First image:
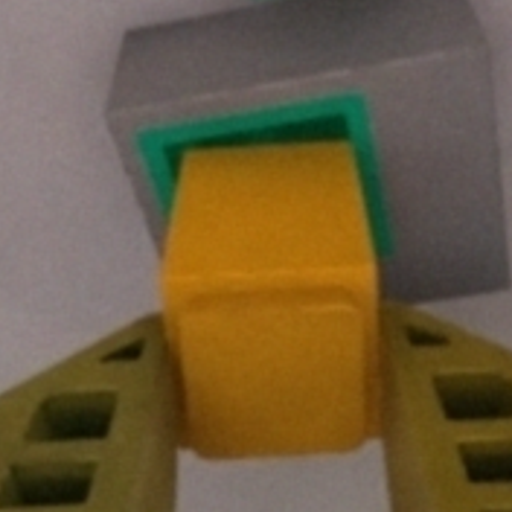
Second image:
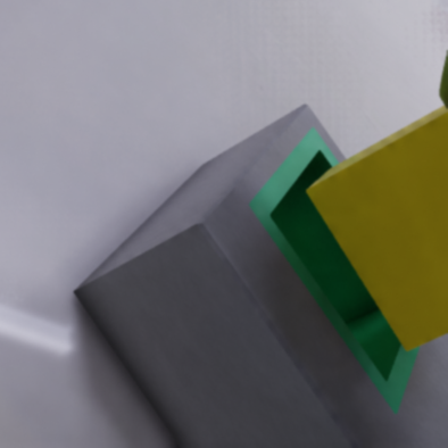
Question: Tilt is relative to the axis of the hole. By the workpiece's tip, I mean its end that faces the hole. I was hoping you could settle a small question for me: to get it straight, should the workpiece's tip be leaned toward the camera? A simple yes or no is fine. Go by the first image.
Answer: Yes

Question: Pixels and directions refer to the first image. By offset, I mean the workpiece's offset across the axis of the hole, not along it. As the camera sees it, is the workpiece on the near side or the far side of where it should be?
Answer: the far side

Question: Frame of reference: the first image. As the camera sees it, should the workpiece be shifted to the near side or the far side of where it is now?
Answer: the near side

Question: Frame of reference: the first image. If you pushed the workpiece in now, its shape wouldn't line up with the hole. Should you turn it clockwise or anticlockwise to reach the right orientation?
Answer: Turn it anticlockwise.
